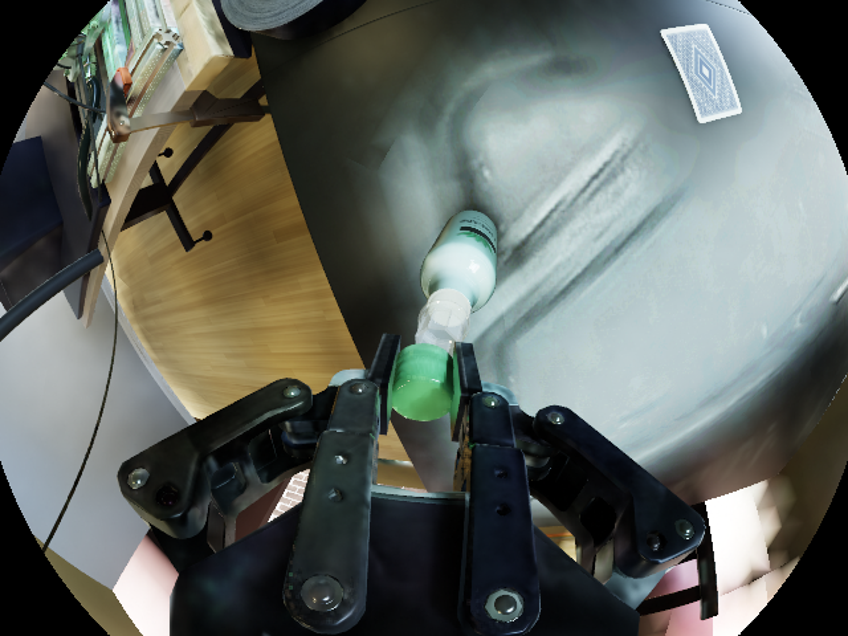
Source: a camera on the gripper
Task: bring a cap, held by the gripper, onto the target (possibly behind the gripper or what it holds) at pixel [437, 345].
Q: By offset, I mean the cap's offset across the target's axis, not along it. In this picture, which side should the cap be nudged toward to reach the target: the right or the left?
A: It should be nudged toward the right.

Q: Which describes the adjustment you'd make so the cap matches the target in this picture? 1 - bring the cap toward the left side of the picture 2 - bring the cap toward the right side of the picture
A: 2

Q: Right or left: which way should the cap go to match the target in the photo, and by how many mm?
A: Right, 2.4 mm

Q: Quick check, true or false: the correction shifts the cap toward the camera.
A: True

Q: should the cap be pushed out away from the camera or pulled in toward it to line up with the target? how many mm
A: pulled in toward the camera, 3.3 mm

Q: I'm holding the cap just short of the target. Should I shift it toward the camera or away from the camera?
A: I should shift it toward the camera.

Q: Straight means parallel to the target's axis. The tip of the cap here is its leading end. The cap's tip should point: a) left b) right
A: b

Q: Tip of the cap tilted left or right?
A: Left
